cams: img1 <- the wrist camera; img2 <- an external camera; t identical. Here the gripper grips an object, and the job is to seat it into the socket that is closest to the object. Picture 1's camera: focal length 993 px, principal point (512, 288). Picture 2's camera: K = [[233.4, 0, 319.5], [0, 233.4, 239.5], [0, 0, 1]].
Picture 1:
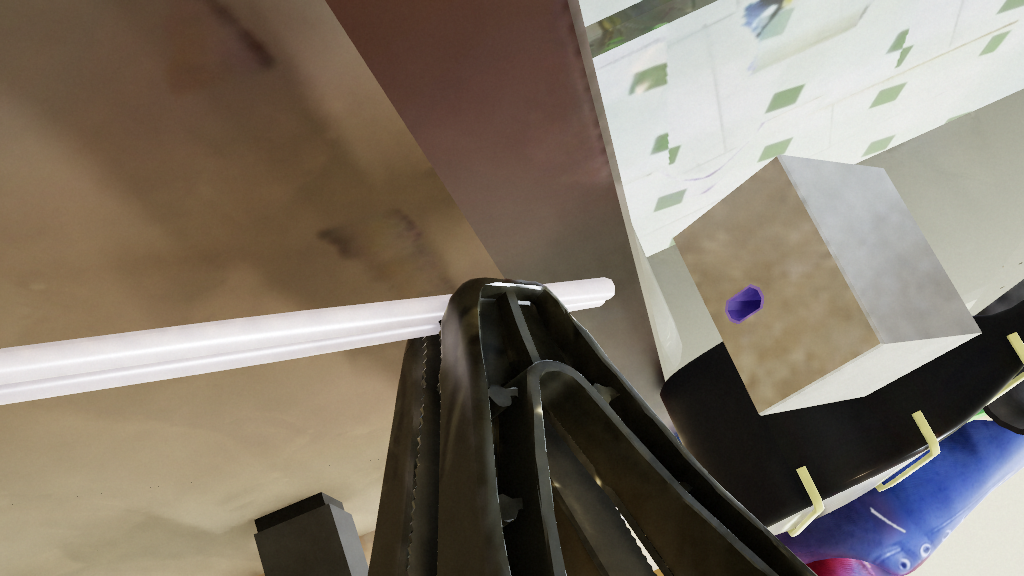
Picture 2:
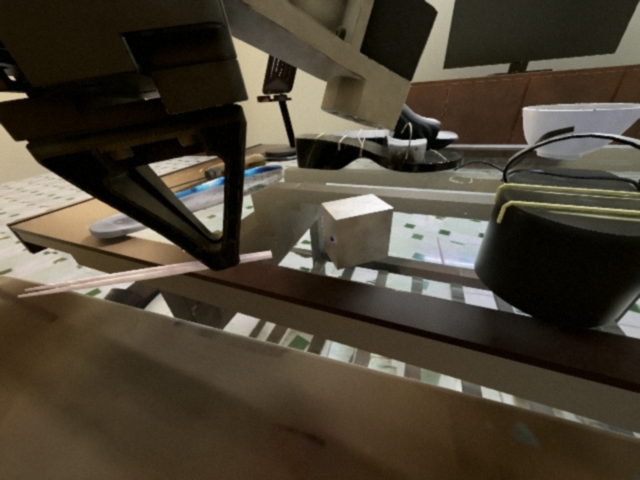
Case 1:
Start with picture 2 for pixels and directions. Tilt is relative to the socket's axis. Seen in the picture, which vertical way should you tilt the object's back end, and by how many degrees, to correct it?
Down, 4°
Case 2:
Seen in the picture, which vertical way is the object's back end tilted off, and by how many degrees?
Up, 4°
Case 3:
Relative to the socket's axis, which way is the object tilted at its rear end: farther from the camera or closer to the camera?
closer
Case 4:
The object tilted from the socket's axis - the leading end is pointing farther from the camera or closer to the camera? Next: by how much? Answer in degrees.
3° farther
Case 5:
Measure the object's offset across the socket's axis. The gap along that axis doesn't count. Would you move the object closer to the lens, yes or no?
Yes
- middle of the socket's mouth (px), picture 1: (744, 304)
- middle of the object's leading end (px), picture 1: (602, 291)
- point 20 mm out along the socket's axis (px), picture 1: (670, 307)
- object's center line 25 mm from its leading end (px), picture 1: (474, 309)
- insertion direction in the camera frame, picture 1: [0.73, -0.02, 0.68]
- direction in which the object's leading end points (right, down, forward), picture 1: [0.70, -0.09, 0.71]
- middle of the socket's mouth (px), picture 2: (332, 240)
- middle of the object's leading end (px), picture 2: (271, 254)
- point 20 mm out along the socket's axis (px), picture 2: (300, 247)
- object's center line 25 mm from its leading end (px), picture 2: (226, 261)
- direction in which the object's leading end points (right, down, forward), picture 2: [0.95, -0.14, 0.28]
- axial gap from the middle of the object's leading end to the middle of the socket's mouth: 37 mm
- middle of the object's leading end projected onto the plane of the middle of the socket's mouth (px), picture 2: (331, 240)
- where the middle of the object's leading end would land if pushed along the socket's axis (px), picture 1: (751, 287)
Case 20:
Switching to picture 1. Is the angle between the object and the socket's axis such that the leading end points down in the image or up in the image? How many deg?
4° up
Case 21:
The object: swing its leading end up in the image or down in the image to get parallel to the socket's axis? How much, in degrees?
4° down
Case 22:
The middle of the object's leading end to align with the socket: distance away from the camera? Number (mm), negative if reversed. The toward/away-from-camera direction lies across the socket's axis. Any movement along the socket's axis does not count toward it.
+2
